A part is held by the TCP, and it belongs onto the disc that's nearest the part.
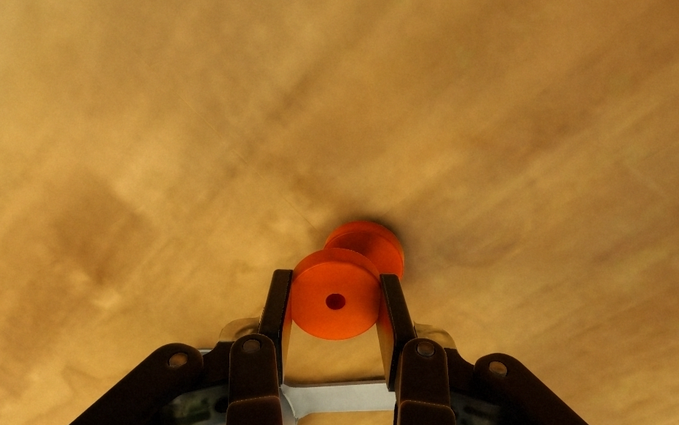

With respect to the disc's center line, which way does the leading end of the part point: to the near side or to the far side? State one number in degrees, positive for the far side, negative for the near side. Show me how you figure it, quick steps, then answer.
If it were straight, the part would be seen about 37° from end-on
It's seen about 35° from end-on
Its rear end leans 37 - 35 = 2° to the near side, so its leading end points to the far side
So: 2
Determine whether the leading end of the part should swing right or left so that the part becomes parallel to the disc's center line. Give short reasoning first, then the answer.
Leading end at [335, 286]
10 mm back along its center line: [335, 302]
If it were straight, that would be at [330, 302]
The difference has a component of 4.5 px right
At about 2.71 px/mm, that's 4.5 / 2.71 = 1.7 mm
Its rear end leans asin(1.7 / 10) = 10° that way, so its leading end points left
So: right
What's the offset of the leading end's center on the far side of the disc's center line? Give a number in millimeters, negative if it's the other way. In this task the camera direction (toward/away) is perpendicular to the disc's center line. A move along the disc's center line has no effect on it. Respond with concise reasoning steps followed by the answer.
Leading end at [335, 286], disc at [360, 267]
Gap along the axis ≈ 18.6 mm
Pushed straight on, it lands at [342, 261]
Its miss has a component of 1.7 px to the near side
Scale that way ≈ 1.95 px/mm
Offset = 1.7 / 1.95 = 0.9 mm
So: -0.9
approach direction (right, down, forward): [0.16, -0.42, 0.89]
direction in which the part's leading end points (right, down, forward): [-0.01, -0.42, 0.91]
